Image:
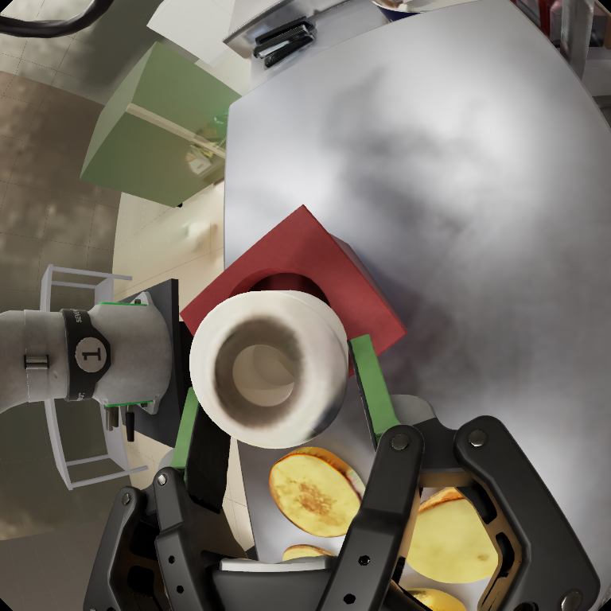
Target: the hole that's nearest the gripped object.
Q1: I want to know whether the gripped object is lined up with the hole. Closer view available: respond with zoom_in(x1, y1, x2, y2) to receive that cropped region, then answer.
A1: zoom_in(220, 180, 470, 430)
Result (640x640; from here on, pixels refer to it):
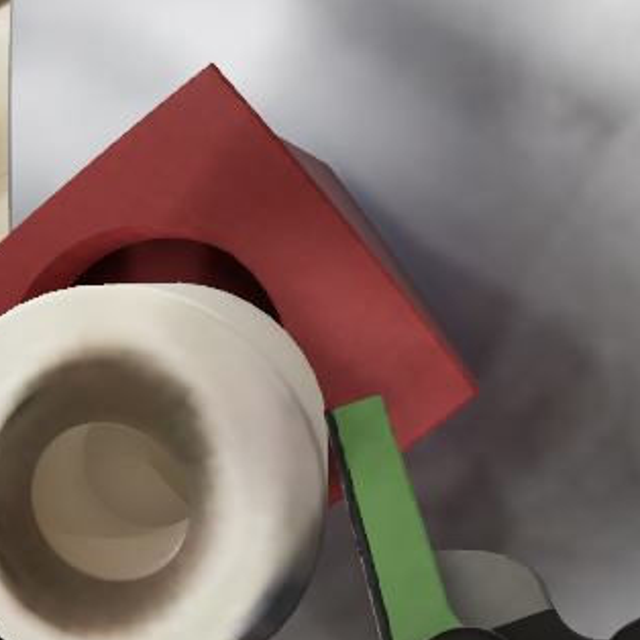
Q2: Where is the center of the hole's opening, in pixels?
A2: [139, 377]
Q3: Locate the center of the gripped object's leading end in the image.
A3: [176, 433]
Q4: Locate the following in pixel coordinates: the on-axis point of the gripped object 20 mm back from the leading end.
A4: [152, 458]
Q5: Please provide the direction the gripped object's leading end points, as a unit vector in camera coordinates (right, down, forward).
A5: [0.14, -0.06, 0.99]
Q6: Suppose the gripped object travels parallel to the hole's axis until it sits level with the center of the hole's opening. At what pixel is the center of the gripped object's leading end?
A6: [181, 431]
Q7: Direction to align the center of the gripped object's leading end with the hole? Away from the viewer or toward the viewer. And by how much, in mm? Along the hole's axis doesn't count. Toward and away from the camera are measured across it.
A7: 4.6 mm away
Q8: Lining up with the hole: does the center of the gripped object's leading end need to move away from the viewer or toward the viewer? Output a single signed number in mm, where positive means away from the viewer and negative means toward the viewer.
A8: 4.6
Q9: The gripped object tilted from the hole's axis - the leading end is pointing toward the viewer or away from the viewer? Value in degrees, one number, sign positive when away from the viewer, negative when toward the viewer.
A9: 1
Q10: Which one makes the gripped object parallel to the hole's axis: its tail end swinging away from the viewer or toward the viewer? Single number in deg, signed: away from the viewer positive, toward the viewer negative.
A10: 1
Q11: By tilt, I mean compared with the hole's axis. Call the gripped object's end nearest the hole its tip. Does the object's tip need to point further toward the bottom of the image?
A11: Yes
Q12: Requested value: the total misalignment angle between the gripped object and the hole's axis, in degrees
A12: 5
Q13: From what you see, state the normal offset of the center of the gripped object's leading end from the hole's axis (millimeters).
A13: 13.5
